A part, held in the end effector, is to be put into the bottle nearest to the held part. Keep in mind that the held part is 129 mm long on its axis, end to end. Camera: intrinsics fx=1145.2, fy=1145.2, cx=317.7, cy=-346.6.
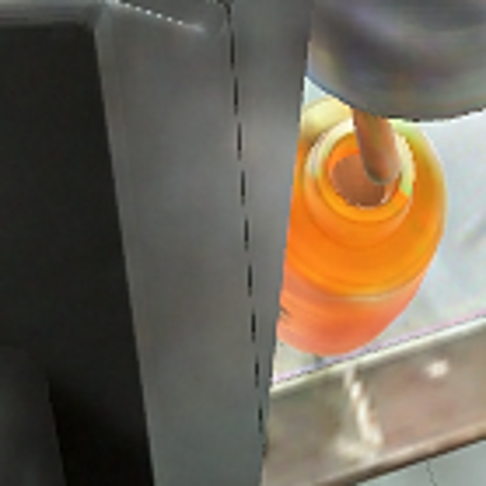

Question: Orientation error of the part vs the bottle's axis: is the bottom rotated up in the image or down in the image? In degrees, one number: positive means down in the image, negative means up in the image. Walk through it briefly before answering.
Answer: Bottom at (381, 165)
50 mm back along its center line: (390, 65)
If it were straight, that would be at (425, 79)
The difference has a component of 13.4 px up in the image
At about 7.12 px/mm, that's 13.4 / 7.12 = 1.9 mm
Its upper end leans asin(1.9 / 50) = 2° that way, so its bottom points down in the image
=> +2
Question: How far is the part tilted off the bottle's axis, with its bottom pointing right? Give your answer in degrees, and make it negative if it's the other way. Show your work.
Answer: Bottom at (381, 165)
50 mm back along its center line: (390, 65)
If it were straight, that would be at (425, 79)
The difference has a component of 34.2 px left
At about 6.93 px/mm, that's 34.2 / 6.93 = 4.9 mm
Its upper end leans asin(4.9 / 50) = 6° that way, so its bottom points right
=> +6
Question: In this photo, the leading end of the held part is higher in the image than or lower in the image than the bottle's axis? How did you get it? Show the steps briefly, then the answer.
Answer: Bottom at (381, 165), bottle at (364, 167)
Gap along the axis ≈ 30.7 mm
Pushed straight in, it lands at (362, 204)
Its miss has a component of 36.4 px down in the image
Scale that way ≈ 5.38 px/mm
Offset = 36.4 / 5.38 = 6.8 mm
=> lower
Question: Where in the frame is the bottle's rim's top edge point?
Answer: (363, 129)
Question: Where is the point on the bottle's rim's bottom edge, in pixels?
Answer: (365, 207)
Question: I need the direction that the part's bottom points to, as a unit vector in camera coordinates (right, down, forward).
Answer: [0.02, 0.63, 0.77]
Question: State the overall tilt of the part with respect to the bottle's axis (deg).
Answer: 6°
